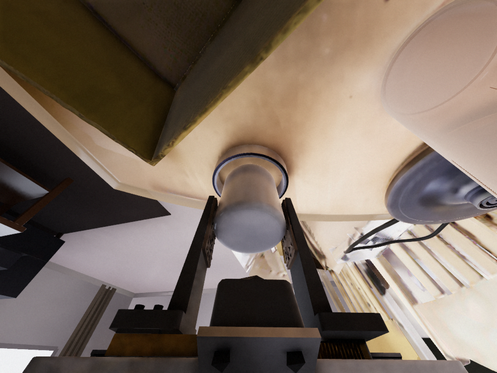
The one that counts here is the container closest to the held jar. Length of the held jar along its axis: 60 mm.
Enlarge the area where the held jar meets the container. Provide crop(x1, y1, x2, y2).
crop(190, 110, 340, 260)
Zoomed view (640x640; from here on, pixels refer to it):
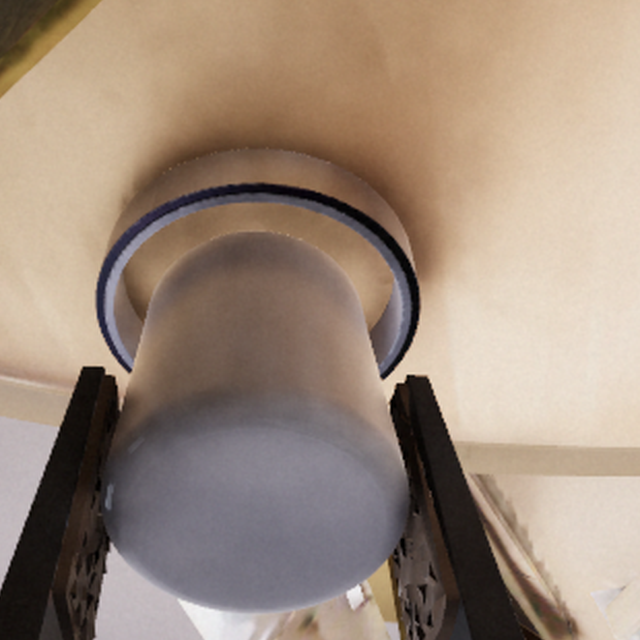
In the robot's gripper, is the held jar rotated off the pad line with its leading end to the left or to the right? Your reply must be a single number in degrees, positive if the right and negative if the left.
0
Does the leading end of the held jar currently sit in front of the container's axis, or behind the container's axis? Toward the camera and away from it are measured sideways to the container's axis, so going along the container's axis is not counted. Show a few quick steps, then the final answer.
Leading end at (255, 325), container at (257, 323)
Gap along the axis ≈ 7.3 mm
Pushed straight in, it lands at (255, 304)
Its miss has a component of 18.2 px toward the viewer
Scale that way ≈ 3.02 px/mm
Offset = 18.2 / 3.02 = 6.0 mm
Answer: In front
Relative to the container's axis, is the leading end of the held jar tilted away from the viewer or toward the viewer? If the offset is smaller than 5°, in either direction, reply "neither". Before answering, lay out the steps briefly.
If it were straight, the held jar would be seen about 44° from end-on
It's seen about 33° from end-on
Its back end leans 44 - 33 = 11° toward the viewer, so its leading end points away from the viewer
Answer: Away
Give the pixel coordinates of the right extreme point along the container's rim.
(400, 327)
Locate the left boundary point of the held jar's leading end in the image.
(148, 323)
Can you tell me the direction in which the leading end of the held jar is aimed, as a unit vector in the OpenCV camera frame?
[0.01, -0.55, 0.84]
